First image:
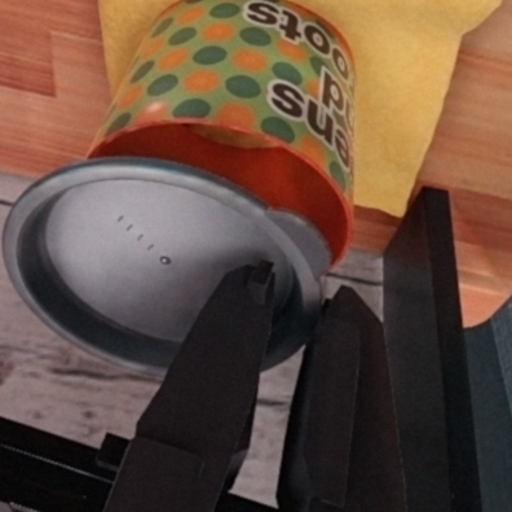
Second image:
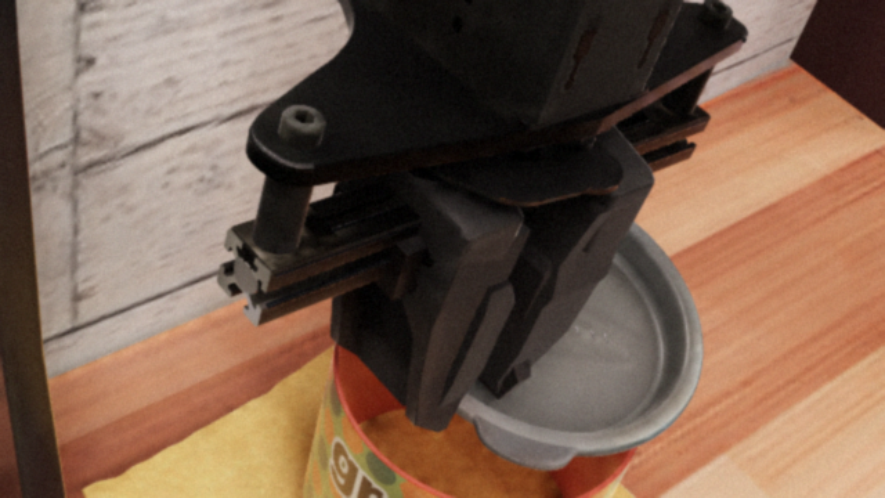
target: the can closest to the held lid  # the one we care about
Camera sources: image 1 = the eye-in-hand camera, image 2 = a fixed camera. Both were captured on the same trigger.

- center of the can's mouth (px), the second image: [491, 375]
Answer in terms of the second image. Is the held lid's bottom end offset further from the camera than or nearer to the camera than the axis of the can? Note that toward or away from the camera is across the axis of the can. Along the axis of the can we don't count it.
further
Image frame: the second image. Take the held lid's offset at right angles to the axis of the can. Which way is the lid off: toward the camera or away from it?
Away from the camera, 6.2 mm.
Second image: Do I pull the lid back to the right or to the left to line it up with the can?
left
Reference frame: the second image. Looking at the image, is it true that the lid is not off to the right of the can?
No
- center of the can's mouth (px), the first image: [212, 220]
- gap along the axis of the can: 12.9 mm
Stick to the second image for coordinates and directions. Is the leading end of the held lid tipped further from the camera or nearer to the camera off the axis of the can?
further
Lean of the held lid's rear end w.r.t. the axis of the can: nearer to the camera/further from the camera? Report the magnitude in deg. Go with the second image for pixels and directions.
3.2° nearer
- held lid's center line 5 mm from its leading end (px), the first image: [160, 282]
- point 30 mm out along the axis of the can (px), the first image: [181, 348]
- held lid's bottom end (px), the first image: [167, 263]
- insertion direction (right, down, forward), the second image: [-0.20, 0.70, 0.69]
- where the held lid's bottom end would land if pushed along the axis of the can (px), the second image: [517, 360]
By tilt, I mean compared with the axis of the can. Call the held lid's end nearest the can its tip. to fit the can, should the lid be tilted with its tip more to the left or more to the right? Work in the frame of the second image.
right
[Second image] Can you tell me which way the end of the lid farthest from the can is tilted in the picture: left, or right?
Right
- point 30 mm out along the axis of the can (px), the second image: [529, 272]
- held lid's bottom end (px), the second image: [533, 318]
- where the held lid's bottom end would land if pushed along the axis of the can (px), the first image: [181, 214]
